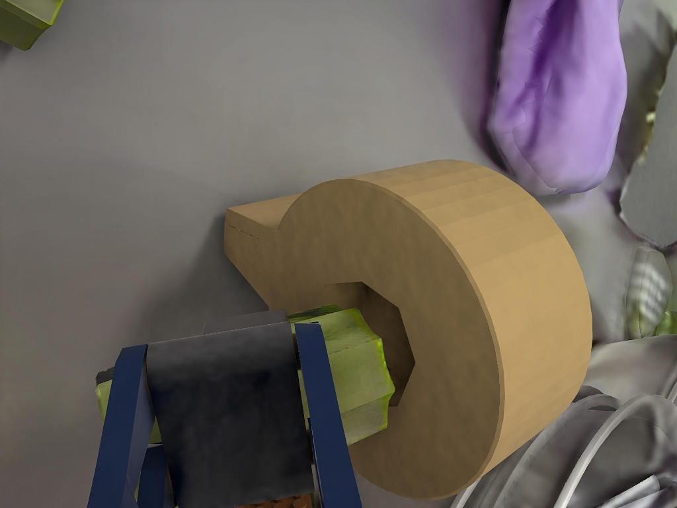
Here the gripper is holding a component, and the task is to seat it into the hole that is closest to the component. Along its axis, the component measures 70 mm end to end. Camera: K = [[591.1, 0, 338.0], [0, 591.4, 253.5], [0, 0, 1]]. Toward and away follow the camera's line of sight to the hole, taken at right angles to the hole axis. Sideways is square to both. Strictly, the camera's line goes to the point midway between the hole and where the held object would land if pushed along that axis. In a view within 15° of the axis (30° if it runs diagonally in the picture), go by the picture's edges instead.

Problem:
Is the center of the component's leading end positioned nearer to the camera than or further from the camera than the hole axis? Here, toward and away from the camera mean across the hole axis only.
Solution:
nearer
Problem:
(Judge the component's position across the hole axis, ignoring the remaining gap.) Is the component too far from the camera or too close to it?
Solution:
Too close to the camera, by 4.4 mm.
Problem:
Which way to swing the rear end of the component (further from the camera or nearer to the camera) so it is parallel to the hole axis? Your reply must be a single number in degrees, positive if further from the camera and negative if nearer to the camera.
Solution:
-16
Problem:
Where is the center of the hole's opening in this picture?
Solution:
(361, 342)
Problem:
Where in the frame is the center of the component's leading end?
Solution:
(363, 361)
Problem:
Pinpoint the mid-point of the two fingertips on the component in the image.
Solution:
(258, 390)
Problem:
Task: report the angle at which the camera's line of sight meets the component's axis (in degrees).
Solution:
69
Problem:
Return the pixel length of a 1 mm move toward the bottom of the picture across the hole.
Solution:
3.3
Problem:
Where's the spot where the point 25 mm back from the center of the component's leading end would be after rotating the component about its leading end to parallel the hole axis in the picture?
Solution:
(295, 394)
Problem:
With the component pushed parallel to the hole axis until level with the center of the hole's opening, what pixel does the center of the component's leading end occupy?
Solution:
(377, 355)
